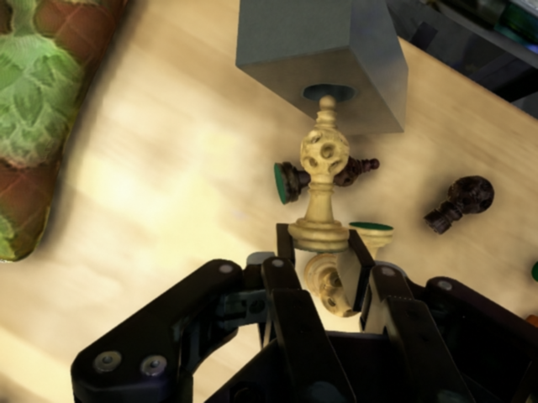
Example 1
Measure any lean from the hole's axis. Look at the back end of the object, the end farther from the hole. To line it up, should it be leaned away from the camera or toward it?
Toward it
